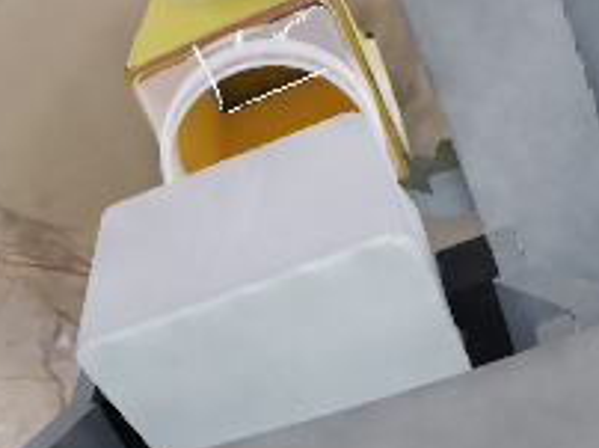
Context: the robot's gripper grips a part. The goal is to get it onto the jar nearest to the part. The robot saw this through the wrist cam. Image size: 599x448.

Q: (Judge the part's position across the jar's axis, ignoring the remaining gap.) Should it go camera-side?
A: Yes.
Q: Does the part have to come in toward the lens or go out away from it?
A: in
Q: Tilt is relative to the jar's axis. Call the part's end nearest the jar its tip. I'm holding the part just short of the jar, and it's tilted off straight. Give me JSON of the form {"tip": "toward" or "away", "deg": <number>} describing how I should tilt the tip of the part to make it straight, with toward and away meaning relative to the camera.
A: {"tip": "away", "deg": 15}
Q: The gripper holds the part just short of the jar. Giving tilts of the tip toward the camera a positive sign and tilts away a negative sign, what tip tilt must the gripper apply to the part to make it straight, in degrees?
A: -15°
